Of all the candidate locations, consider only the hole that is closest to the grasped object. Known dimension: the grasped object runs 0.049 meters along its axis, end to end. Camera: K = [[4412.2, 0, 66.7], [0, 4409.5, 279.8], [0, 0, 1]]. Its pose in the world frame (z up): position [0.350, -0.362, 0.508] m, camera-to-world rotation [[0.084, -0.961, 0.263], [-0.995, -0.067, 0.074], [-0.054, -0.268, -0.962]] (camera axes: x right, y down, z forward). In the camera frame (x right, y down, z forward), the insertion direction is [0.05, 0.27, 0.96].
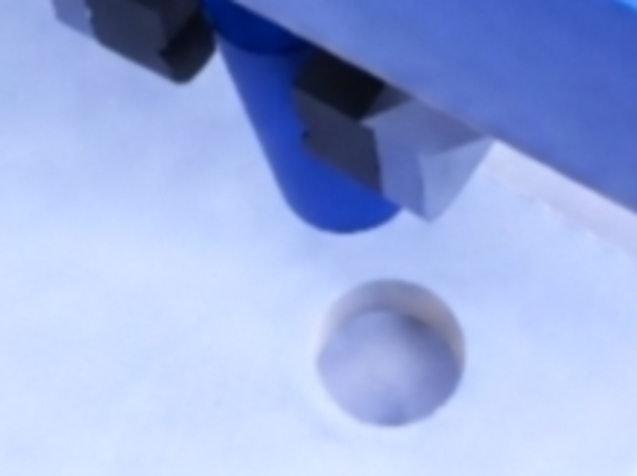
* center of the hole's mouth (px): [388, 352]
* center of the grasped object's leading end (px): [349, 166]
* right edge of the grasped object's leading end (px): [423, 165]
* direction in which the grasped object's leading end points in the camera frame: [0.20, 0.34, 0.92]

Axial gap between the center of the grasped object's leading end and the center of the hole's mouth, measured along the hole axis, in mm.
Unclear from nearly end-on: roughly 0 to 48 mm. A look from the side would help.
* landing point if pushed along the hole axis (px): [347, 267]

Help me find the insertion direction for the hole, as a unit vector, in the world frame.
[0.00, 0.00, -1.00]

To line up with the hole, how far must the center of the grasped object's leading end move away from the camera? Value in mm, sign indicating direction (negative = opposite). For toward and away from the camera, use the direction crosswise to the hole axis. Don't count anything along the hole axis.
-9.9

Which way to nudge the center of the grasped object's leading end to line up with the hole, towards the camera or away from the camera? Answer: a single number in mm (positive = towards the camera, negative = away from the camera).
+9.9

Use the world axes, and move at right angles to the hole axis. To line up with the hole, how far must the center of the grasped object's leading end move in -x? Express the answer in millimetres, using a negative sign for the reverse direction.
+9.7

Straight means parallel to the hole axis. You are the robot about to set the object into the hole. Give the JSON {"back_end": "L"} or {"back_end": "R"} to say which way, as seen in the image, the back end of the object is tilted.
{"back_end": "L"}

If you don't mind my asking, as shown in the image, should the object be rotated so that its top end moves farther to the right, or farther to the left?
Its top end should move 9° farther to the right.

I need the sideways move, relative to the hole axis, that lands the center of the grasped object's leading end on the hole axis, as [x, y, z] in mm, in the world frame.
[-9.7, -5.4, 0.0]

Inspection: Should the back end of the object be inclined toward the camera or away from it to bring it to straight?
The back end should be inclined 4° toward the camera.

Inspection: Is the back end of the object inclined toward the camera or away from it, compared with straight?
The back end is inclined 4° away from the camera.

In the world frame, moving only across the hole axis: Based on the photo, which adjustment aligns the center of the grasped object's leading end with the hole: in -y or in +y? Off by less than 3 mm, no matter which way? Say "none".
-y
